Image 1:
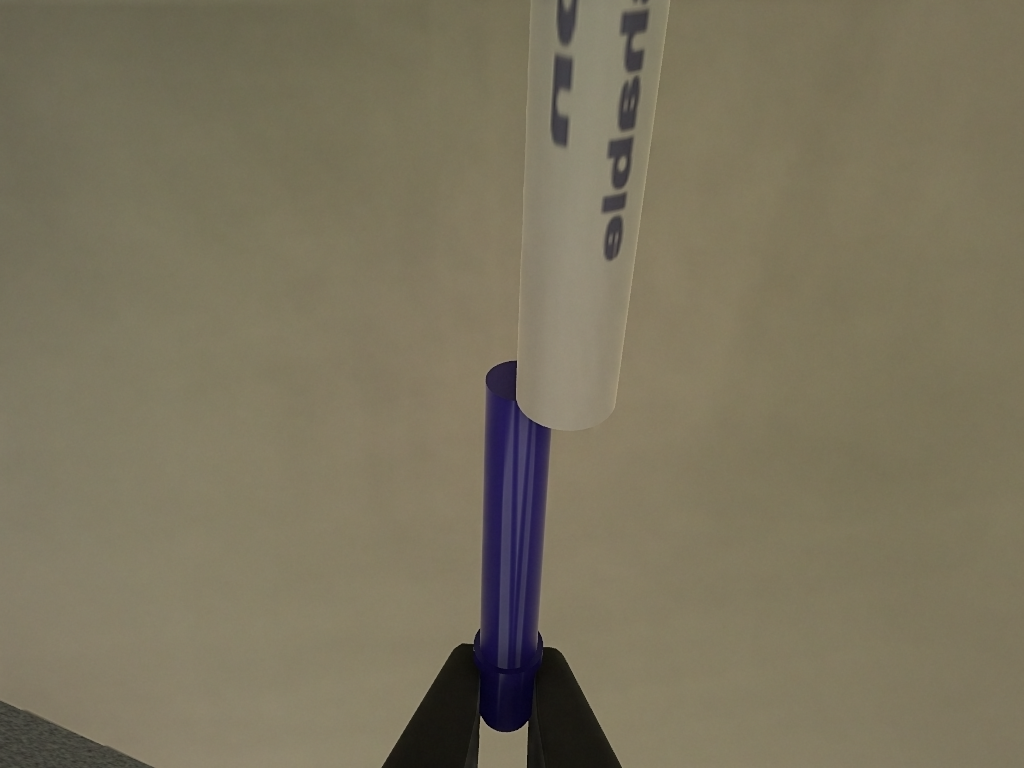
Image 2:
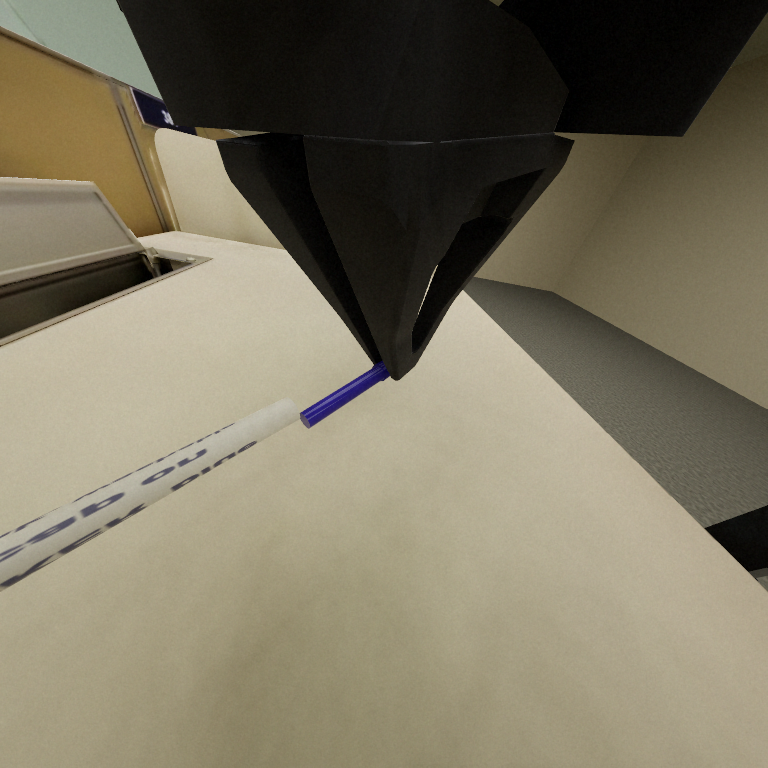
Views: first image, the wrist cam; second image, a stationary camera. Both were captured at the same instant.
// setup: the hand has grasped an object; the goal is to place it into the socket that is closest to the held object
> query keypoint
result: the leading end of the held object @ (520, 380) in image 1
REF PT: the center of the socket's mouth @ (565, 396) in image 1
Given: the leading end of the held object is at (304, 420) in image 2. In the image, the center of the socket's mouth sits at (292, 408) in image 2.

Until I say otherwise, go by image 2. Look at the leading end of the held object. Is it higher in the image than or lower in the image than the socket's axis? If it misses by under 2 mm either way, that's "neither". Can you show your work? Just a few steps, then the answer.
Leading end at (304, 420), socket at (292, 408)
Gap along the axis ≈ 1.6 mm
Pushed straight in, it lands at (300, 423)
Its miss has a component of 16.7 px toward the bottom of the picture
Scale that way ≈ 3.16 px/mm
Offset = 16.7 / 3.16 = 5.3 mm
=> Lower
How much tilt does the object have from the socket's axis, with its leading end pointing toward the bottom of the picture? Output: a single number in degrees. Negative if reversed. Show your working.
Leading end at (304, 420)
30 mm back along its center line: (368, 379)
If it were straight, that would be at (367, 383)
The difference has a component of 2.9 px toward the top of the picture
At about 2.46 px/mm, that's 2.9 / 2.46 = 1.2 mm
Its back end leans asin(1.2 / 30) = 2° that way, so its leading end points toward the bottom of the picture
=> +2
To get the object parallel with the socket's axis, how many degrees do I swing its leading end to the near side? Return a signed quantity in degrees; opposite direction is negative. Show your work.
Leading end at (304, 420)
30 mm back along its center line: (368, 379)
If it were straight, that would be at (367, 383)
The difference has a component of 2.4 px to the near side
At about 1.52 px/mm, that's 2.4 / 1.52 = 1.6 mm
Its back end leans asin(1.6 / 30) = 3° that way, so its leading end points to the far side
=> +3
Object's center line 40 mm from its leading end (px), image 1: (507, 663)
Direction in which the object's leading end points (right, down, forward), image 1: [0.03, -0.80, -0.59]
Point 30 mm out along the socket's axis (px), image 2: (359, 373)
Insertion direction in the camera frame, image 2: [-0.63, 0.41, -0.66]
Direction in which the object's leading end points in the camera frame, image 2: [-0.65, 0.45, -0.62]
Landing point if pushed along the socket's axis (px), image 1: (520, 366)
